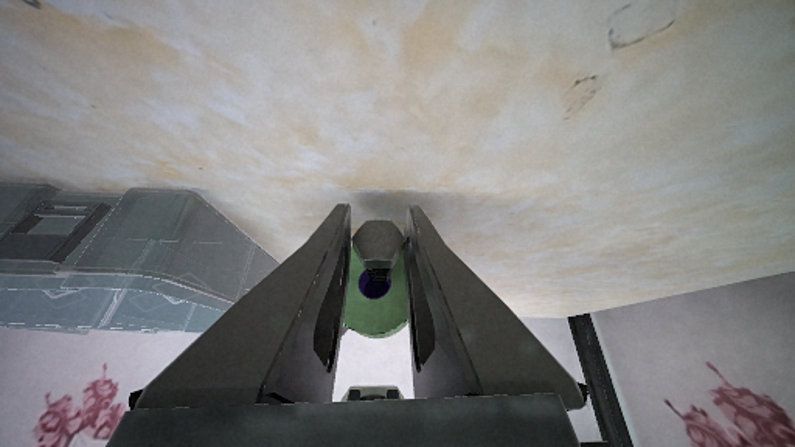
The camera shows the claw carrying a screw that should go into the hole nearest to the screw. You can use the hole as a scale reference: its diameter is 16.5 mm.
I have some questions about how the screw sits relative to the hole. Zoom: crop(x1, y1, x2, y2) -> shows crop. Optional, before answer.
crop(300, 180, 460, 340)
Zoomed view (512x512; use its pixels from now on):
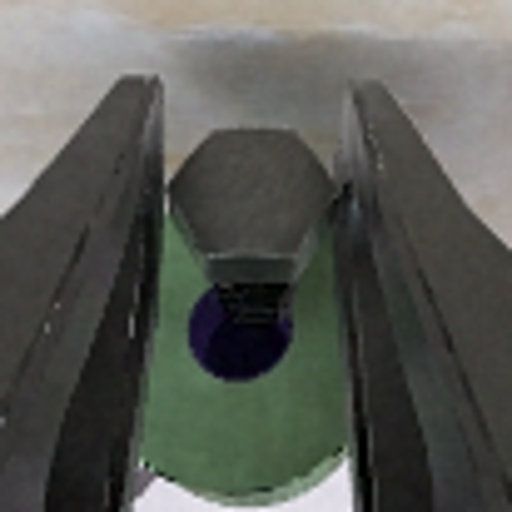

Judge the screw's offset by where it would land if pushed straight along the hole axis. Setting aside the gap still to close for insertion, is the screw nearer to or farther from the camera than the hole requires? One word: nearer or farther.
farther

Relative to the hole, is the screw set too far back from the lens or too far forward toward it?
Too far back from the lens, 5 mm.

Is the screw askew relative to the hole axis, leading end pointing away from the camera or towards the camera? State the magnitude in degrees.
7.9 degrees towards

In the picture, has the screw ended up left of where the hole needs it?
No

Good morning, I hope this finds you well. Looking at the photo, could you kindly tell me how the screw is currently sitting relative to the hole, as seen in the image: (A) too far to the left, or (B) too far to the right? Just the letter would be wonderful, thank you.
B
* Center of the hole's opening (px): [239, 327]
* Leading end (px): [259, 294]
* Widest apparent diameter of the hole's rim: 98 px
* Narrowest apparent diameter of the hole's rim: 93 px
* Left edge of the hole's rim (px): [192, 339]
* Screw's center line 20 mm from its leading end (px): [256, 236]
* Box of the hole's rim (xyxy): [191, 281, 287, 376]
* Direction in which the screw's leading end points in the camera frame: [-0.04, 0.60, 0.80]
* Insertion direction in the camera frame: [-0.01, 0.48, 0.88]

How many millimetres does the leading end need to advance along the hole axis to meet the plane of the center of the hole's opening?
Can't tell exactly at this size: roughly 0 to 4 mm. A closer look would help.
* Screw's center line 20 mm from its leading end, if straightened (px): [252, 254]
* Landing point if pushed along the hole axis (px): [259, 296]
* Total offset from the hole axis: 6 mm
